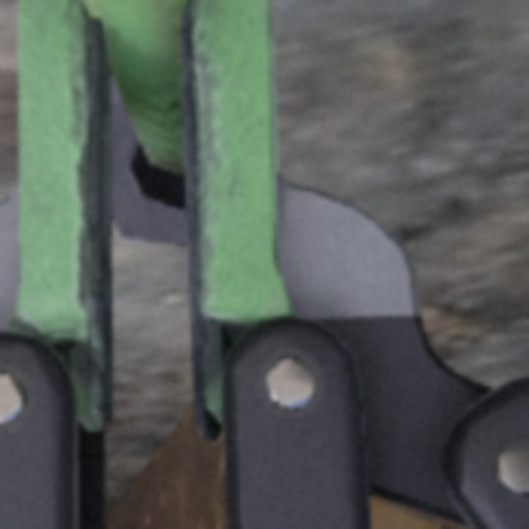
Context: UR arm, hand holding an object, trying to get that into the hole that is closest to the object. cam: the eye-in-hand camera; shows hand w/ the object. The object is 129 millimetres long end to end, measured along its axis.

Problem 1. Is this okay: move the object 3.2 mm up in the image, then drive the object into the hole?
Not yet. That move goes the wrong way. Swing the object's rear end 6° right and 11° down in the image, pivoting on its leading end. Shift the object 3.2 mm down in the image. Then guide it straight in.
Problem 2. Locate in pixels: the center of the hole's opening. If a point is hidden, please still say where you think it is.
[179, 157]
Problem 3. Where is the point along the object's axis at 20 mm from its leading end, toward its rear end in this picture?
[170, 92]
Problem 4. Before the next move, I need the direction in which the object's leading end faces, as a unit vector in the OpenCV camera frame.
[0.13, 0.30, 0.94]
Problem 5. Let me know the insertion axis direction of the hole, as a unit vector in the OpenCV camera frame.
[0.03, 0.12, 0.99]
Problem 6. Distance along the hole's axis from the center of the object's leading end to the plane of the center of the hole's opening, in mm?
Can't tell exactly when looking along the axis: about 0 to 16 mm. A side view would settle it.
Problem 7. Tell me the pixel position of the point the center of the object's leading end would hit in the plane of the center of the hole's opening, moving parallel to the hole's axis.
[181, 135]
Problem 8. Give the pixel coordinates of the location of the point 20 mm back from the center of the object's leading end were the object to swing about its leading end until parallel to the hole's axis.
[187, 120]
